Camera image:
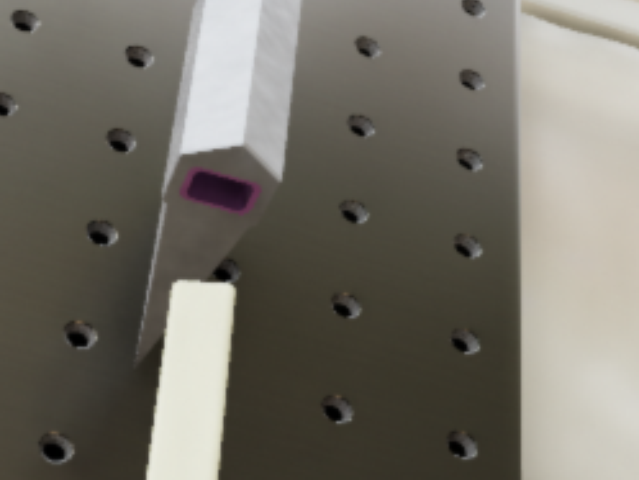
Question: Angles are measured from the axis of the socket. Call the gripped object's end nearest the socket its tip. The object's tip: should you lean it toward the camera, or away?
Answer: toward
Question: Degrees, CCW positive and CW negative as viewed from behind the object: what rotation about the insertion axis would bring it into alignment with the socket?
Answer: -15°
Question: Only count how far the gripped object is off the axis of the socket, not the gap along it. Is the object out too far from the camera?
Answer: No
